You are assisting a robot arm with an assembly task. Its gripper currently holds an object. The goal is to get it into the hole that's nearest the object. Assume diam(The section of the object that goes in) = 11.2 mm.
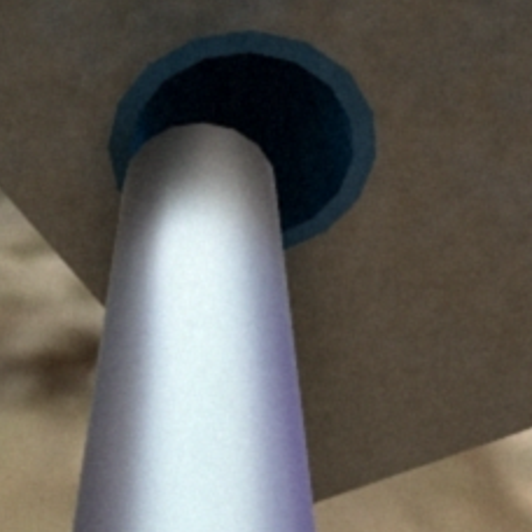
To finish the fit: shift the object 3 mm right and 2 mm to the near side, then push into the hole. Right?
Yes. It's already straight, so go ahead.

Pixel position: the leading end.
[199, 188]

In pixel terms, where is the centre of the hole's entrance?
[241, 152]

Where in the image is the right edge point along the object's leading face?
[276, 186]

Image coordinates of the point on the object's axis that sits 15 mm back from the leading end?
[197, 332]

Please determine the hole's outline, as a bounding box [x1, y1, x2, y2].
[130, 52, 353, 240]

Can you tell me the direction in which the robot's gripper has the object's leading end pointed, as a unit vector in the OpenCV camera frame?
[0.05, -0.52, 0.86]

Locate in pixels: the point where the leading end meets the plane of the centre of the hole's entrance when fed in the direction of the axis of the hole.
[199, 178]
